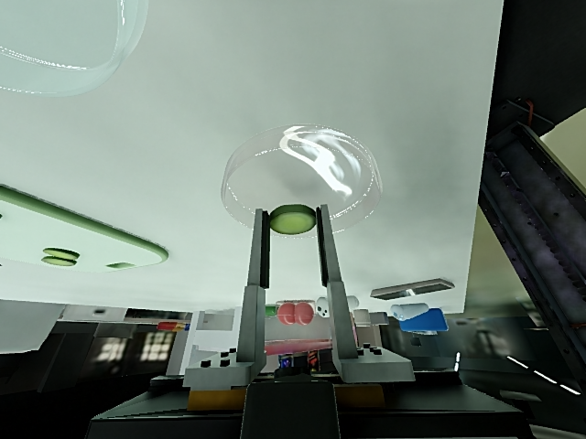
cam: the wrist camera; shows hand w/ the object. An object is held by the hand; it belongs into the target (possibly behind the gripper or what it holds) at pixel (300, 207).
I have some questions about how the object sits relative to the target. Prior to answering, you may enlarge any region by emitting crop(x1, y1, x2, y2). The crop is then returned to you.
crop(60, 30, 420, 390)
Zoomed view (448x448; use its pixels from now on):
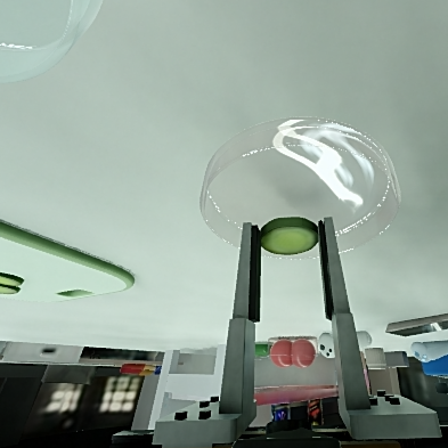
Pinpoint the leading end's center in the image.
(289, 233)
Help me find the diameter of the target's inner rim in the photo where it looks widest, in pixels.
193
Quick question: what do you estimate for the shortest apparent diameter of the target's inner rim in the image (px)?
111
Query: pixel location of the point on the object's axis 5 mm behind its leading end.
(289, 241)
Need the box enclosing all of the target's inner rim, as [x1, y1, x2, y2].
[203, 147, 397, 258]
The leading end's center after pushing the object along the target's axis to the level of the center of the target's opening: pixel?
(289, 221)
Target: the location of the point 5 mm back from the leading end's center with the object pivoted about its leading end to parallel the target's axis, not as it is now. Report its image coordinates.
(289, 241)
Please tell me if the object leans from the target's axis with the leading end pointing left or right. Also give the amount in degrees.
1.5° left
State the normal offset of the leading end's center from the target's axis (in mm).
6
